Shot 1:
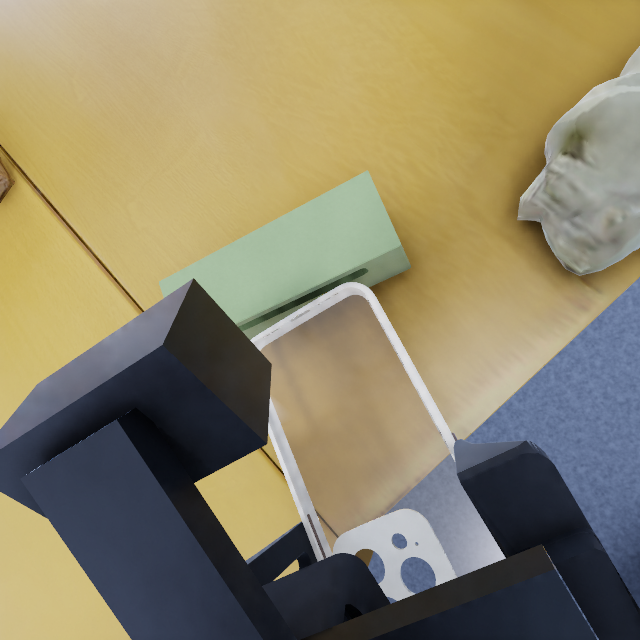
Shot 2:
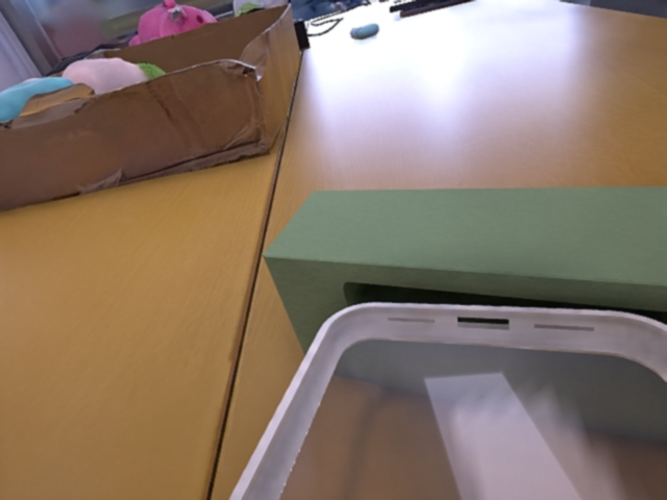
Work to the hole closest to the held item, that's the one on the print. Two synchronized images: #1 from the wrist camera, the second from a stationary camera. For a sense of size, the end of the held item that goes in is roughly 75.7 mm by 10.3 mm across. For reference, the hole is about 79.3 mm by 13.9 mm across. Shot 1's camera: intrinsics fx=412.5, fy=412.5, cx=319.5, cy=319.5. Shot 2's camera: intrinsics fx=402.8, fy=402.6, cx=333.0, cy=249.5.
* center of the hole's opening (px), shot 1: [297, 302]
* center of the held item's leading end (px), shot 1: [298, 312]
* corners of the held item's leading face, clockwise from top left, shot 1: [245, 340], [346, 278], [352, 283], [254, 343]
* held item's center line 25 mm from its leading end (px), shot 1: [318, 355]
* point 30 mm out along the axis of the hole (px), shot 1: [318, 356]
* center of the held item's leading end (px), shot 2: [481, 317]
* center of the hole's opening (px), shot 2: [486, 314]
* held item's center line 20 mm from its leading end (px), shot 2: [482, 379]
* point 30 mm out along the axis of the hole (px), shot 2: [470, 420]
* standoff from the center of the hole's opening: 6.0 mm
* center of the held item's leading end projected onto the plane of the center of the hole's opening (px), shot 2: [484, 300]
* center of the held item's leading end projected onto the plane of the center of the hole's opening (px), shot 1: [293, 301]
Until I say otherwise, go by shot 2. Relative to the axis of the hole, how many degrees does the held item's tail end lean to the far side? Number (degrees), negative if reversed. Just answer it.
-11
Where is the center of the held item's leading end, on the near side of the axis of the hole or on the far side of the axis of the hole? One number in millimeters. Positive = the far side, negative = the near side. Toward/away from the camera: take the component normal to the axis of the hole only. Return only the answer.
-4.9
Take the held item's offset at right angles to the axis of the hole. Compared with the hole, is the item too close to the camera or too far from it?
Too close
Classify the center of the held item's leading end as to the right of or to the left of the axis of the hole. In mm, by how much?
left, 0.9 mm
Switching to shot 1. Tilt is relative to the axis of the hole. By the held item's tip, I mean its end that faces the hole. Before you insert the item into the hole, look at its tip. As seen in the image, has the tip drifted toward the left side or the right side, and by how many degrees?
The left side, 3 degrees
